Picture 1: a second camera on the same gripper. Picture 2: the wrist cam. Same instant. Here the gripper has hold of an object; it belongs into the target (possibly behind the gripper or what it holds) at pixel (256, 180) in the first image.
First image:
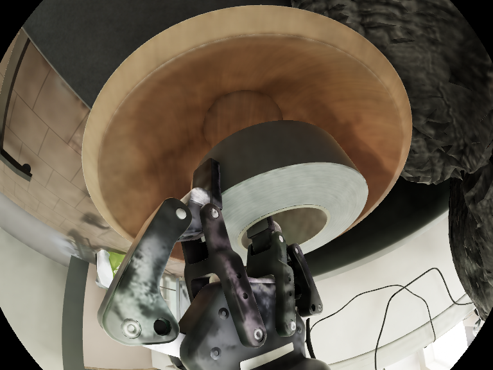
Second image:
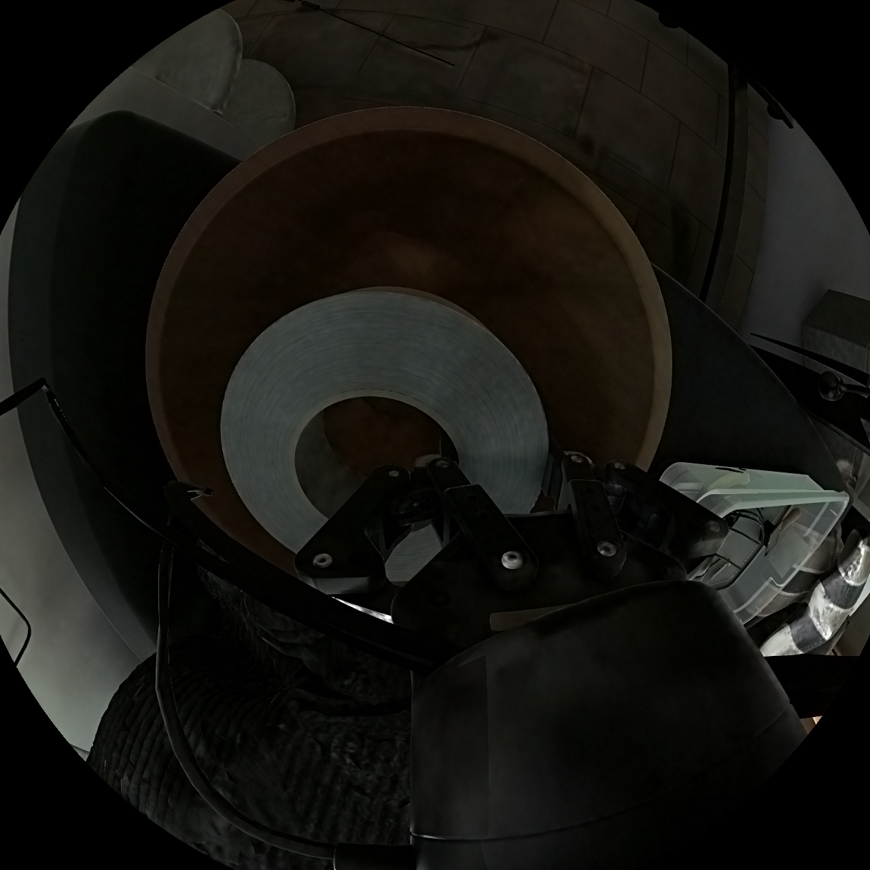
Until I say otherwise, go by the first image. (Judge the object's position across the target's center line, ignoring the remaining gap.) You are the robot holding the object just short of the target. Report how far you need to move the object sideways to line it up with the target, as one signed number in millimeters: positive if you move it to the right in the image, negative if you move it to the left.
-12.1 mm
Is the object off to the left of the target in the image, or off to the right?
It's off to the right.
